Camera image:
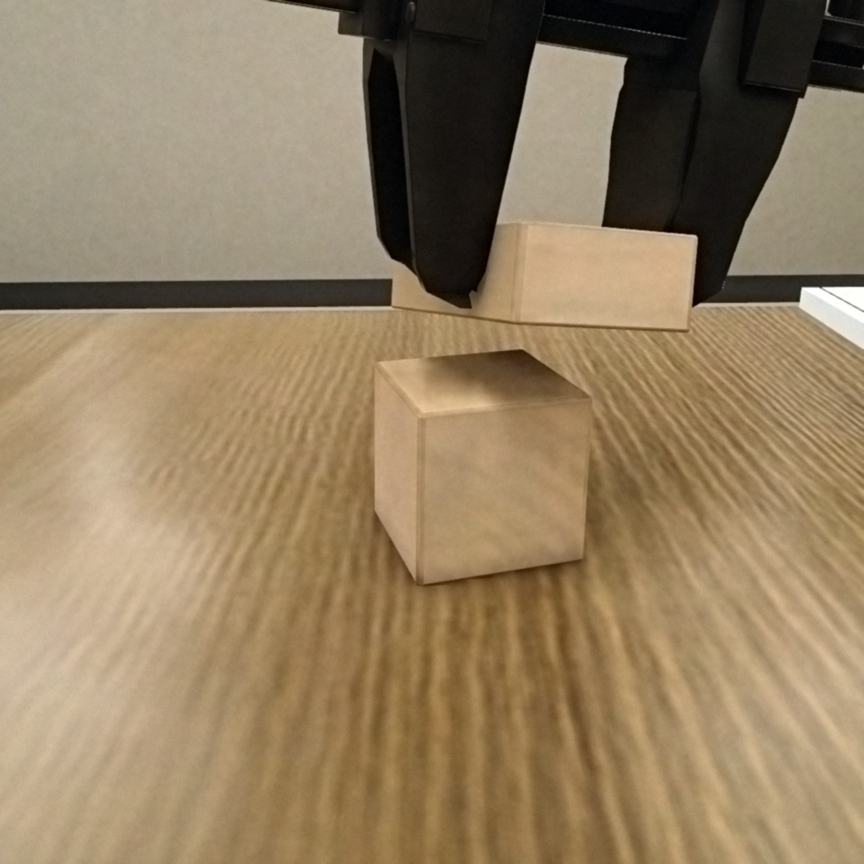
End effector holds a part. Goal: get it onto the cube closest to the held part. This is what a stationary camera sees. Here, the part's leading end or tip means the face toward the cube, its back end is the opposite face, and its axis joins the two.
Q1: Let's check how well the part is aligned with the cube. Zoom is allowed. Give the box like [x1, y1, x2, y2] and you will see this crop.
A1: [300, 0, 820, 520]
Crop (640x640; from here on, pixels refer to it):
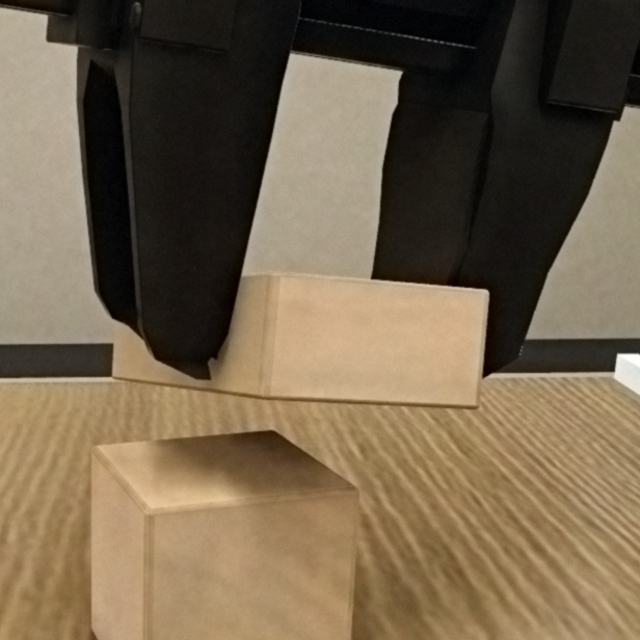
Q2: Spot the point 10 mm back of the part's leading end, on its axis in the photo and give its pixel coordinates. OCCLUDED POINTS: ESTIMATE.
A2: (274, 319)
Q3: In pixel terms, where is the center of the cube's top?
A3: (217, 464)
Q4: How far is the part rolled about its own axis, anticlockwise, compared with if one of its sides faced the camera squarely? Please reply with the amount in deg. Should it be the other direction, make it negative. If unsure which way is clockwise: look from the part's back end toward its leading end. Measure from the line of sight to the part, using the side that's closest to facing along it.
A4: +24
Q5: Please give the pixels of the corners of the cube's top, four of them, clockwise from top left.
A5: (88, 444), (275, 427), (364, 488), (145, 511)
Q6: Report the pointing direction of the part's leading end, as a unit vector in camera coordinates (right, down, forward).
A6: [-0.06, 0.99, 0.15]
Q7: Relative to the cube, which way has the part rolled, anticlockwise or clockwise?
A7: Anticlockwise
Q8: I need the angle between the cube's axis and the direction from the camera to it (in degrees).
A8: 73
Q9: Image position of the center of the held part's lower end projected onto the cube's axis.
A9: (218, 403)
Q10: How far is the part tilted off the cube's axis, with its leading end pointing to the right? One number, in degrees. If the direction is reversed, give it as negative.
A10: -3
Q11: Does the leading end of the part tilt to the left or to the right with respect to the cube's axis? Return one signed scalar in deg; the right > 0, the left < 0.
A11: -3
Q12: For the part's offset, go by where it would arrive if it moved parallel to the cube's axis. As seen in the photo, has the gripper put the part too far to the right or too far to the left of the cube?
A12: It has put it too far to the right.
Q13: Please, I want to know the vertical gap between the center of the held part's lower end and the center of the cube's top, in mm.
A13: 8.7
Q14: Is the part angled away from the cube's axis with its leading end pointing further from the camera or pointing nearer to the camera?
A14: Nearer
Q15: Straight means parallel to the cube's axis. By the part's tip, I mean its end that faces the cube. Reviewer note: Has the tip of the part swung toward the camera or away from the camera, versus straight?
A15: The tip has swung 12° toward the camera.
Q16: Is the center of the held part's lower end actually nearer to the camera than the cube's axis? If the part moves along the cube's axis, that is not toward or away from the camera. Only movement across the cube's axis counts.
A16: No
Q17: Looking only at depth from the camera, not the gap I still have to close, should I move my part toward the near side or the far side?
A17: Toward the near side.
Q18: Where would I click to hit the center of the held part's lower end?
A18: (269, 392)
